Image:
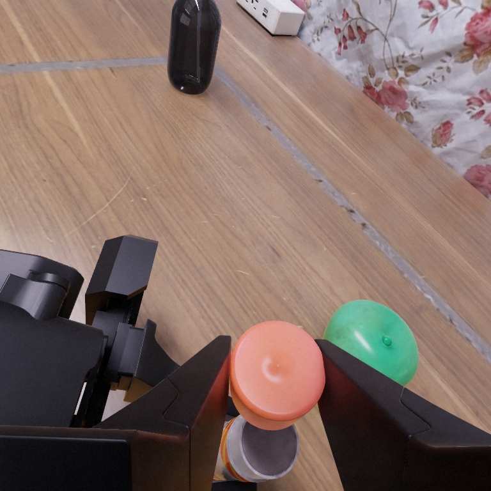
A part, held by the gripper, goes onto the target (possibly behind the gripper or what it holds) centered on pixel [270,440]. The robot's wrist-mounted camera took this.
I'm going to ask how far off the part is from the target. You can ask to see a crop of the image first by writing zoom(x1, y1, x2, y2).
zoom(130, 241, 380, 491)
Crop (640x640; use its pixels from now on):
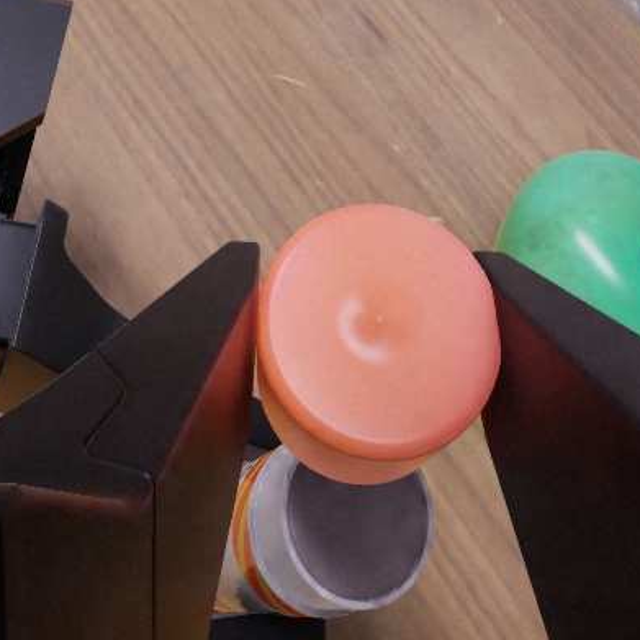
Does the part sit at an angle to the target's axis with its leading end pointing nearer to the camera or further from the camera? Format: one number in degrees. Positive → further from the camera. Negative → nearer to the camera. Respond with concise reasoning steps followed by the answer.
Leading end at [359, 366]
20 mm back along its center line: [375, 330]
If it were straight, that would be at [417, 327]
The difference has a component of 37.0 px nearer to the camera
At about 7.96 px/mm, that's 37.0 / 7.96 = 4.6 mm
Its back end leans asin(4.6 / 20) = 13° that way, so its leading end points further from the camera
=> +13
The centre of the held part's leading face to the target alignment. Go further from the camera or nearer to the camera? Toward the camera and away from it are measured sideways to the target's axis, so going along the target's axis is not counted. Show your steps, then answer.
Leading end at [359, 366], target at [359, 510]
Gap along the axis ≈ 28.4 mm
Pushed straight on, it lands at [301, 405]
Its miss has a component of 18.2 px nearer to the camera
Scale that way ≈ 6.14 px/mm
Offset = 18.2 / 6.14 = 3.0 mm
=> further
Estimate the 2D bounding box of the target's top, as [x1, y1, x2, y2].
[281, 421, 434, 609]
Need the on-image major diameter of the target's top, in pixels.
190 px
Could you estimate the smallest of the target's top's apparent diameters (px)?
152 px
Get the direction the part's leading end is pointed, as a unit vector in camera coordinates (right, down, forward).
[-0.02, 0.56, 0.83]
